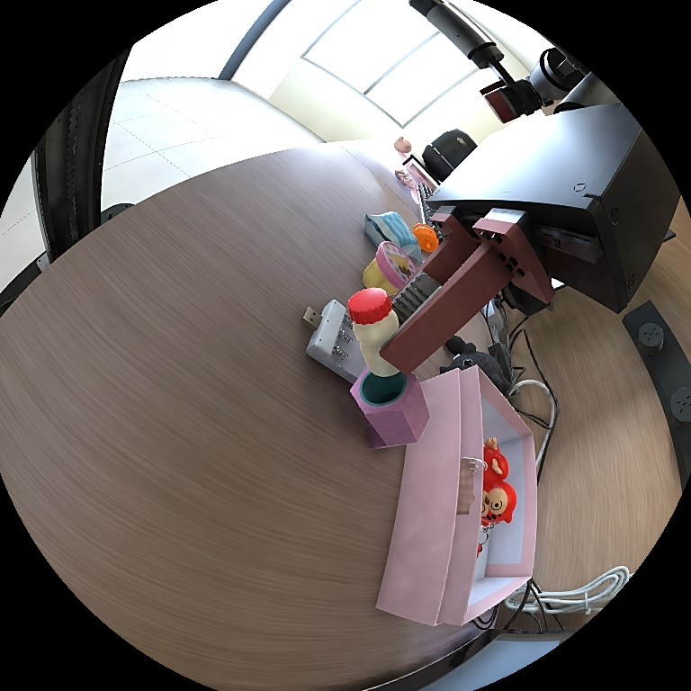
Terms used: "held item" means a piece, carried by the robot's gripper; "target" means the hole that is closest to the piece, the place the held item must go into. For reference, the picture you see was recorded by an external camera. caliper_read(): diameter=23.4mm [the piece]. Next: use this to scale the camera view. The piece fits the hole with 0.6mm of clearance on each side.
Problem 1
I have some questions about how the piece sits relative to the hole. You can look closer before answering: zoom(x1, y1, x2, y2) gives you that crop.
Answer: zoom(270, 270, 450, 450)
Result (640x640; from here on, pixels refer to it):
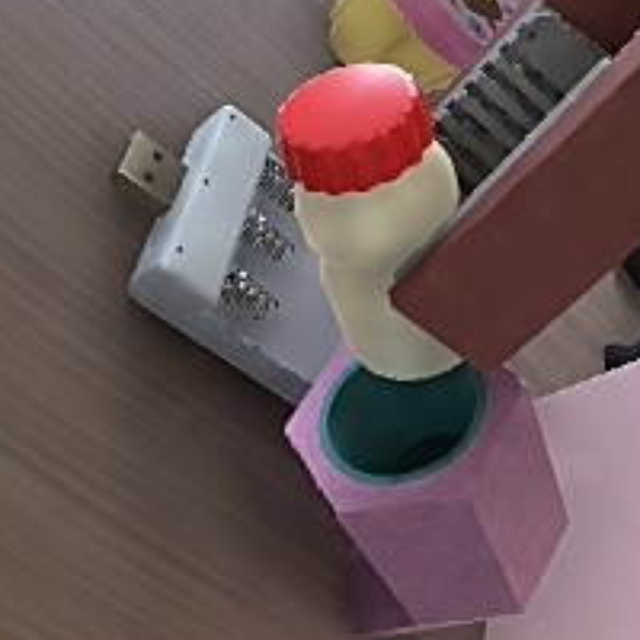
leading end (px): (419, 328)
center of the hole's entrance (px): (400, 408)
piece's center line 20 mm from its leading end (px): (390, 239)
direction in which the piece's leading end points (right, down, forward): [0.32, 0.69, 0.65]
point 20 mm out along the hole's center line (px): (358, 329)
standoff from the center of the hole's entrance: 3.9 mm
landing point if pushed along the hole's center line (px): (425, 343)
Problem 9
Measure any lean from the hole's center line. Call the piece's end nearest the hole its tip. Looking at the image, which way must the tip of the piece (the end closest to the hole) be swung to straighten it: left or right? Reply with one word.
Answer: right
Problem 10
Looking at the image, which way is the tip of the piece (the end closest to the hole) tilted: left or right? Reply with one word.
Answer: left
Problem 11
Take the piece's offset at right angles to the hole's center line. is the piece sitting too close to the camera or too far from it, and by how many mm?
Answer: too far from the camera, 10.0 mm
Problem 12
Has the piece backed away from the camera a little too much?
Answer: Yes
